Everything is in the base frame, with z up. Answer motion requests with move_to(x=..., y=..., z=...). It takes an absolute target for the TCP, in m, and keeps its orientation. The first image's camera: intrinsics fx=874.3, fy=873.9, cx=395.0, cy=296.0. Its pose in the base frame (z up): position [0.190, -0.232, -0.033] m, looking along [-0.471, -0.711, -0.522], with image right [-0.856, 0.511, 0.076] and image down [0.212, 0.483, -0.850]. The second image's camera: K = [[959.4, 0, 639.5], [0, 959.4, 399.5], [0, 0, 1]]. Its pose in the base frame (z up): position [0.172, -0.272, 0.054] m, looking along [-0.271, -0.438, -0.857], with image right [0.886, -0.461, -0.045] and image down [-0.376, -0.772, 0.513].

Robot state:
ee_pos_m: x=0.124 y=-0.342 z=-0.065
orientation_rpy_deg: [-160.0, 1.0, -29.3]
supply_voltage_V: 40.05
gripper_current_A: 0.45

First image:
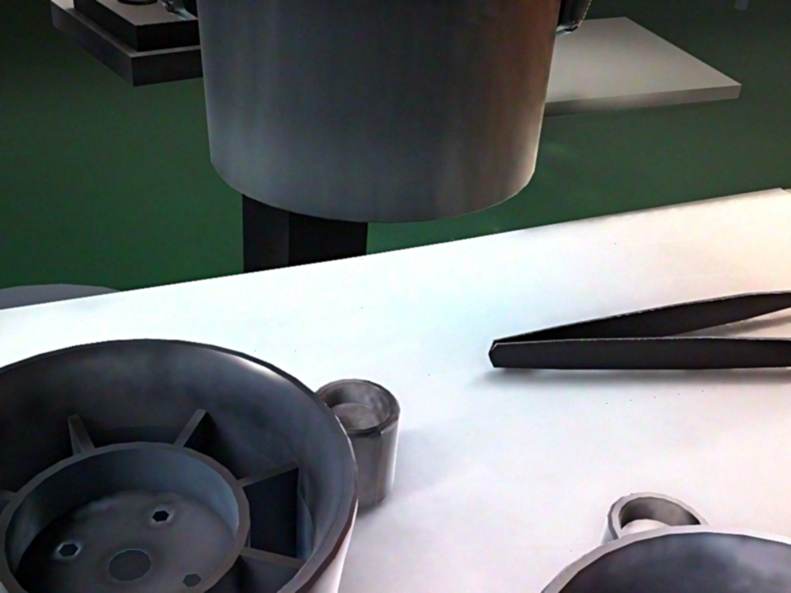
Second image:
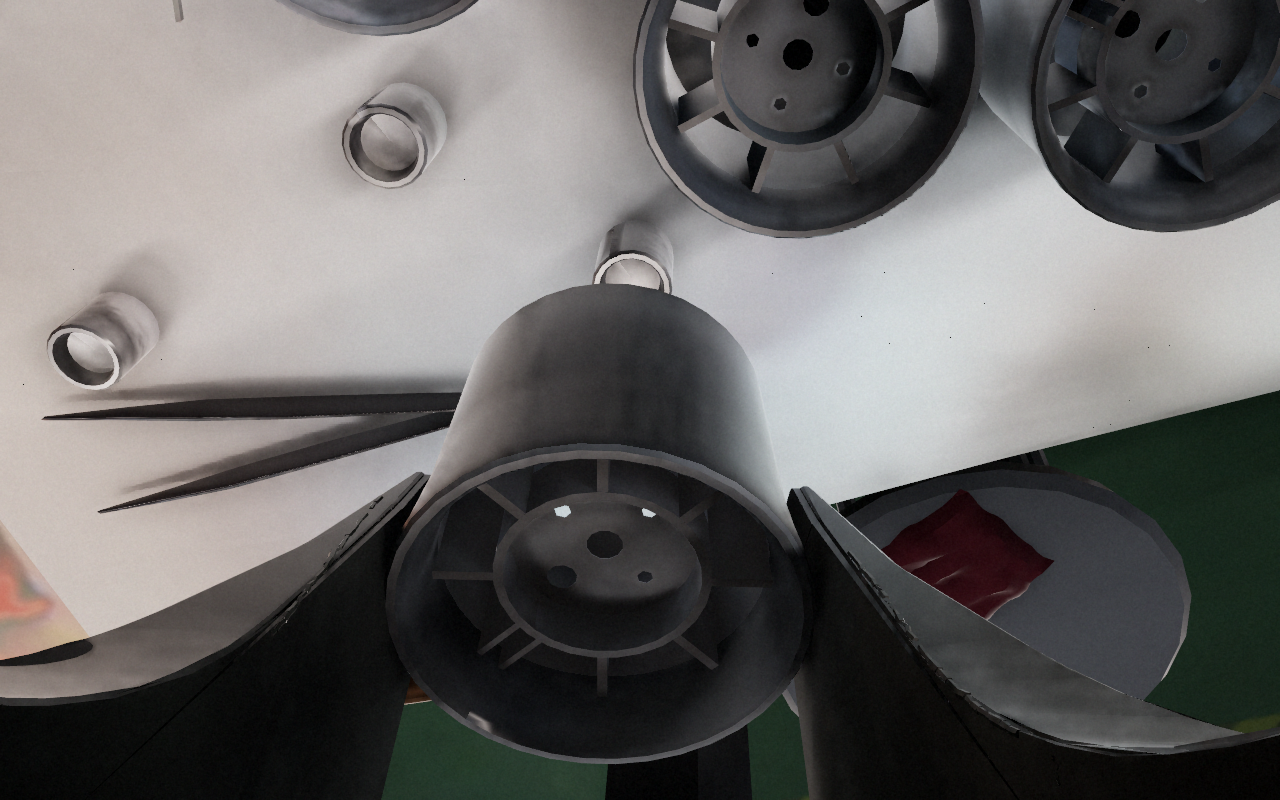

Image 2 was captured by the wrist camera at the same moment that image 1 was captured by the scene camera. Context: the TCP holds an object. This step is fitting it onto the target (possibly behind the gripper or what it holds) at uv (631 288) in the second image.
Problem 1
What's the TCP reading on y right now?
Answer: -0.342
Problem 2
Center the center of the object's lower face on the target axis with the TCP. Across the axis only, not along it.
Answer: move_to(x=0.125, y=-0.341, z=-0.065)
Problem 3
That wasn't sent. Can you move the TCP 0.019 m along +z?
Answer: move_to(x=0.124, y=-0.342, z=-0.046)
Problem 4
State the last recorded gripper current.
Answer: 0.45 A
